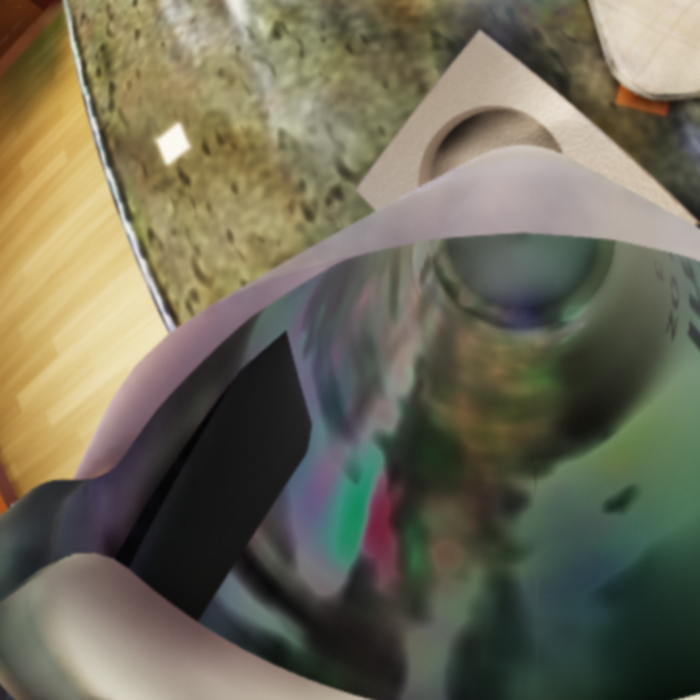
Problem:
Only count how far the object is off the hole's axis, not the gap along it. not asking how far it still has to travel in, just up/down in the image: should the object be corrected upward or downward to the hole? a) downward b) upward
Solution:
b

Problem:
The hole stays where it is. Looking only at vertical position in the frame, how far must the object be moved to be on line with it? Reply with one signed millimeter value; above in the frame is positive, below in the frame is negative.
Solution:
+16 mm

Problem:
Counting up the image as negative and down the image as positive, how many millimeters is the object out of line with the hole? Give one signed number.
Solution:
+16 mm

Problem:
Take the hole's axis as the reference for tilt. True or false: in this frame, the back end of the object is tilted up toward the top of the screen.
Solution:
False

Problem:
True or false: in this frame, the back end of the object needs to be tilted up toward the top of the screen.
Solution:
True

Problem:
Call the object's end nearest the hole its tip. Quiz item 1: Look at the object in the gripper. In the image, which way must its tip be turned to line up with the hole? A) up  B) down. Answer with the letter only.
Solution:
B

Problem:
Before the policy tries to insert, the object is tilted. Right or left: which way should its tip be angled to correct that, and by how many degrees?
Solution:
Right, 13 degrees

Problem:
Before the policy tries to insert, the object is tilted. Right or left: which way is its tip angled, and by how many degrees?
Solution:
Left, 13 degrees

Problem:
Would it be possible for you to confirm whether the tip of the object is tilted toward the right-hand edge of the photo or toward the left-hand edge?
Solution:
It is tilted toward the left-hand edge.

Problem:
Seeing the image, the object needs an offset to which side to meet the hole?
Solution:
The left

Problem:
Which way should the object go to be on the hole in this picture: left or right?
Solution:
left
